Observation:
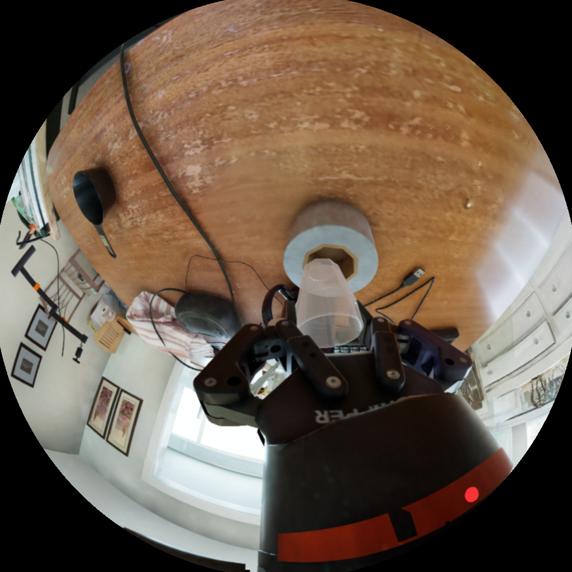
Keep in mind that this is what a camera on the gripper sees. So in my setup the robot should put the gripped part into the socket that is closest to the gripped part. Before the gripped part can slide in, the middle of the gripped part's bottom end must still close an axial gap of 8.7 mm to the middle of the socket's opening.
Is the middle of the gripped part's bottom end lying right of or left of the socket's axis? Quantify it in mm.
left, 8.9 mm
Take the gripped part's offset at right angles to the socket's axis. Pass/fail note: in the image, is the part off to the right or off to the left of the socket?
Off to the left
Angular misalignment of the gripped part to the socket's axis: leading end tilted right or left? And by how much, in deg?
left, 9.1°
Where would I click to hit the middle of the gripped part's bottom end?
(320,271)
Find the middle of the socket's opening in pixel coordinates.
(330,266)
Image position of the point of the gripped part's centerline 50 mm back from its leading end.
(327,317)
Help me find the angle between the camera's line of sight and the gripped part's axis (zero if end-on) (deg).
44.2°
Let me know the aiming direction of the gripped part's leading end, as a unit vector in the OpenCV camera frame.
[0.01, -0.74, 0.67]
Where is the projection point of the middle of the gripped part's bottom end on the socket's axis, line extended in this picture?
(330,273)
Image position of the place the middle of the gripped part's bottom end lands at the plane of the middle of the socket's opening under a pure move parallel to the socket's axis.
(321,265)
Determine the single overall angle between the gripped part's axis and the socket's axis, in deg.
9.2°
